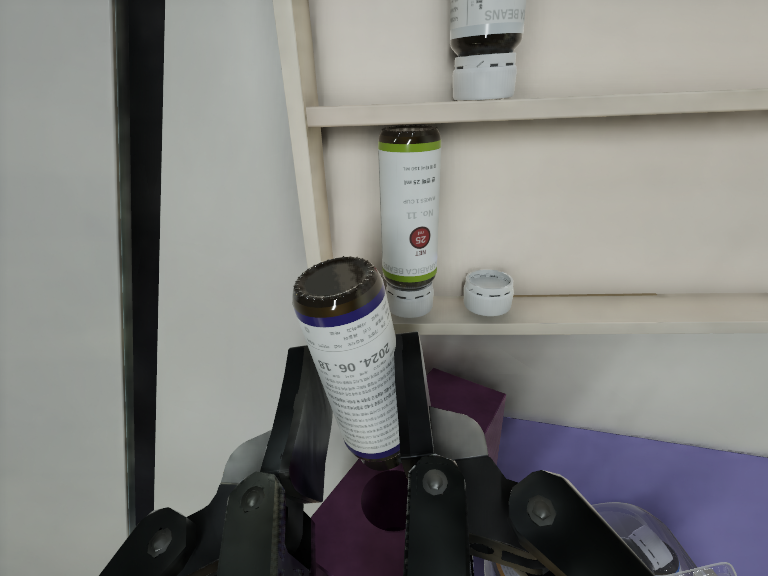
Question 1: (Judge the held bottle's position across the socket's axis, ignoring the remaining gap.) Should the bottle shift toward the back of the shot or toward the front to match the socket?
Toward the back
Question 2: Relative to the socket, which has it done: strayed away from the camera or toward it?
toward
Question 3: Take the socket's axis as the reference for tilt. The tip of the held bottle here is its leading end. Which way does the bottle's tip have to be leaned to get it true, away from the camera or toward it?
Toward
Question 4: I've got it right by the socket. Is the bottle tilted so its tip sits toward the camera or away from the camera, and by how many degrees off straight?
Tip away from the camera, 4°
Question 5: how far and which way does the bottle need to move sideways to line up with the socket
2 mm right
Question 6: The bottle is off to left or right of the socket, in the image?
Left
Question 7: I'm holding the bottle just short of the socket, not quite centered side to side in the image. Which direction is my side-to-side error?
Leftward.
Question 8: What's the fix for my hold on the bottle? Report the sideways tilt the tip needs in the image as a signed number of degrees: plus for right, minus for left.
-8°
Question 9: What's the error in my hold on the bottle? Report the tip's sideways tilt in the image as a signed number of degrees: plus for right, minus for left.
8°
